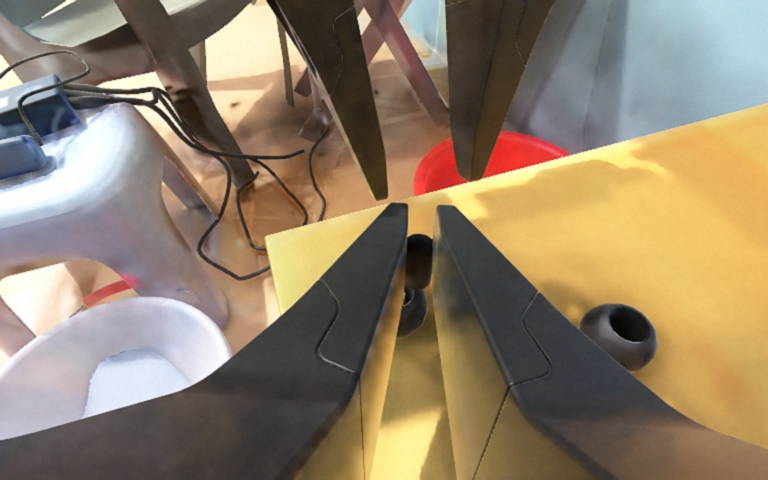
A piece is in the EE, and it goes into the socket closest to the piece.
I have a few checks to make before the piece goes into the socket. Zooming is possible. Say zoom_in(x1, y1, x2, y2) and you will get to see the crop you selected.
zoom_in(350, 200, 490, 340)
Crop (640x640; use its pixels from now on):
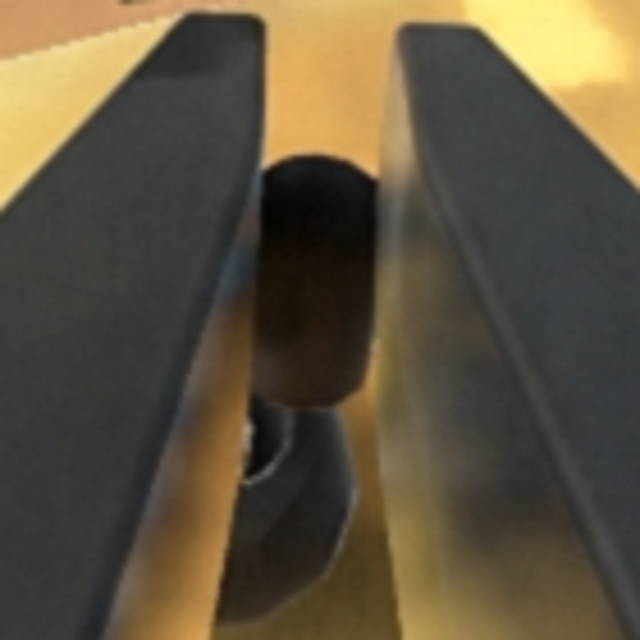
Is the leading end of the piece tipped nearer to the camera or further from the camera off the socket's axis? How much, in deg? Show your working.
If it were straight, the piece would be seen about 33° from end-on
It's seen about 44° from end-on
Its back end leans 44 - 33 = 11° further from the camera, so its leading end points nearer to the camera
=> Nearer, 11°
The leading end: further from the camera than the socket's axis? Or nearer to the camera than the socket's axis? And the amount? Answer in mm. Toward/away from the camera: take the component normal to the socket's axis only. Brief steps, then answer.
Leading end at (301, 364), socket at (210, 416)
Gap along the axis ≈ 3.7 mm
Pushed straight in, it lands at (298, 400)
Its miss has a component of 22.1 px further from the camera
Scale that way ≈ 14.76 px/mm
Offset = 22.1 / 14.76 = 1.5 mm
=> Further, 1.5 mm
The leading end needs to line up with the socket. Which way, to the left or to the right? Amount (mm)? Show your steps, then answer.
Leading end at (301, 364), socket at (210, 416)
Gap along the axis ≈ 3.7 mm
Pushed straight in, it lands at (298, 400)
Its miss has a component of 87.1 px to the right
Scale that way ≈ 17.27 px/mm
Offset = 87.1 / 17.27 = 5.0 mm
=> Left, 5.0 mm
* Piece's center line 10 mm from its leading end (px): (313, 233)
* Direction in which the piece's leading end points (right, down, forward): [-0.01, 0.76, 0.65]
